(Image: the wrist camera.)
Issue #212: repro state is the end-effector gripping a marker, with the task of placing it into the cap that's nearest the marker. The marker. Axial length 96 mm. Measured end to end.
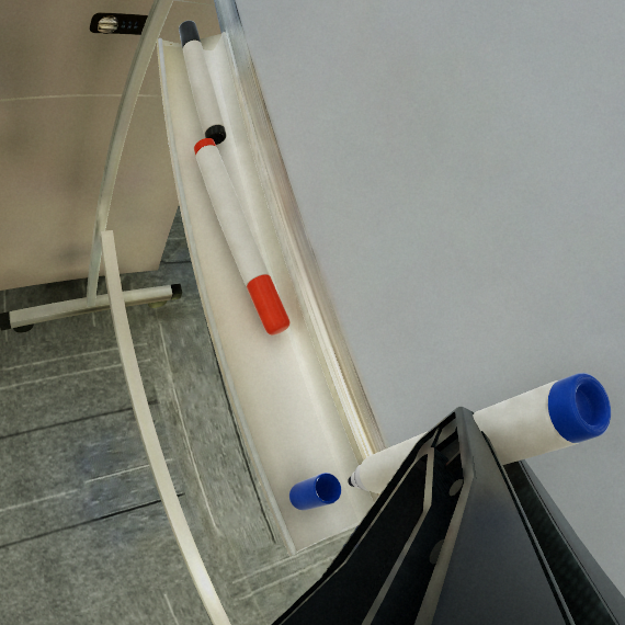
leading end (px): [350, 482]
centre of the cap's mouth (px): [328, 488]
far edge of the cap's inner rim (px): [339, 484]
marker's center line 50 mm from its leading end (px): [432, 456]
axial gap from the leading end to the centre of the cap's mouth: 12 mm
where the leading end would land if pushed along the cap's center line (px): [332, 487]
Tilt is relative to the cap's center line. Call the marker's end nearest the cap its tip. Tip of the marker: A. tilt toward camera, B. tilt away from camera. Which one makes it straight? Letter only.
A
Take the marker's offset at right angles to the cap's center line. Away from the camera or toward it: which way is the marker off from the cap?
away
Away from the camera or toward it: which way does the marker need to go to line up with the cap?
toward
